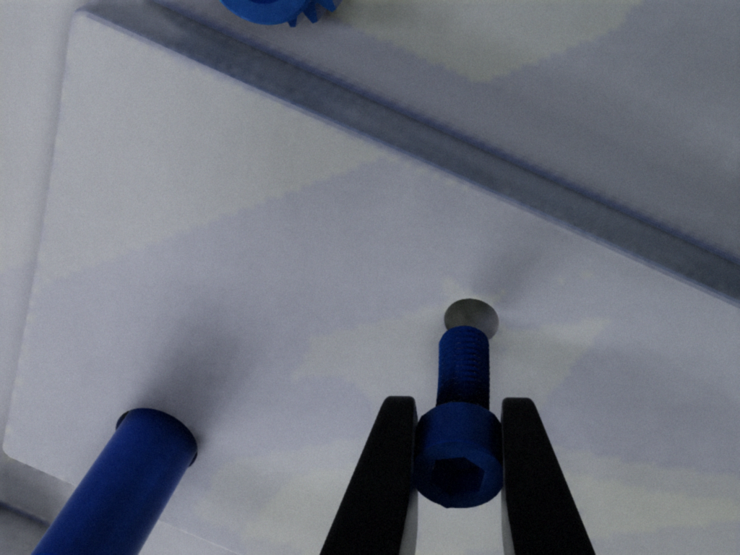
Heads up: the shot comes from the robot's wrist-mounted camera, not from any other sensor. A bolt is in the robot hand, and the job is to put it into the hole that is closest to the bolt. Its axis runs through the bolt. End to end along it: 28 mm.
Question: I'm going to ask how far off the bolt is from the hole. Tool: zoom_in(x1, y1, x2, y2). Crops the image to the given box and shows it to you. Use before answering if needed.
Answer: zoom_in(280, 230, 560, 510)
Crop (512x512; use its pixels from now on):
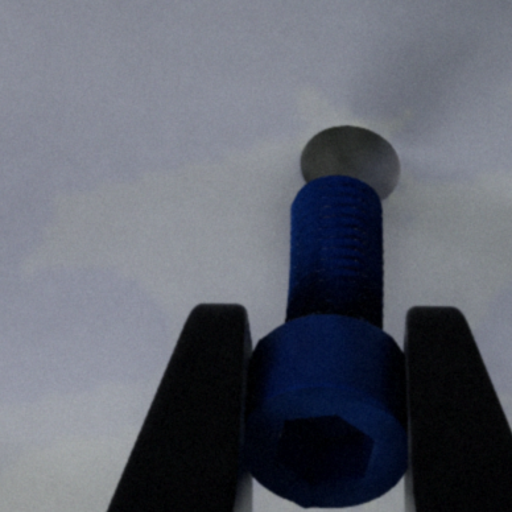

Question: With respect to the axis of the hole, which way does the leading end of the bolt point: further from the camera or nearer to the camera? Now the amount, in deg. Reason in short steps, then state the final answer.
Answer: Leading end at (336, 206)
20 mm back along its center line: (329, 371)
If it were straight, that would be at (304, 364)
The difference has a component of 1.8 px further from the camera
At about 9.69 px/mm, that's 1.8 / 9.69 = 0.2 mm
Its back end leans asin(0.2 / 20) = 1° that way, so its leading end points nearer to the camera
=> 1 deg nearer

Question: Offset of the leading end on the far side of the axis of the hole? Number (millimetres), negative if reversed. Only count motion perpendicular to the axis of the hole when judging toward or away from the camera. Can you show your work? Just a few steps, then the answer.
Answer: Leading end at (336, 206), hole at (350, 167)
Gap along the axis ≈ 6.8 mm
Pushed straight in, it lands at (346, 161)
Its miss has a component of 5.4 px nearer to the camera
Scale that way ≈ 9.0 px/mm
Offset = 5.4 / 9.0 = 0.6 mm
=> -0.6

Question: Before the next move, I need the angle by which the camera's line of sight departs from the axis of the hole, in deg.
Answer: 36

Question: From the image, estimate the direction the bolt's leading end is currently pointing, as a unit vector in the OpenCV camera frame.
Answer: [0.12, -0.56, 0.82]

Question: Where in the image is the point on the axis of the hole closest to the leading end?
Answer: (341, 213)
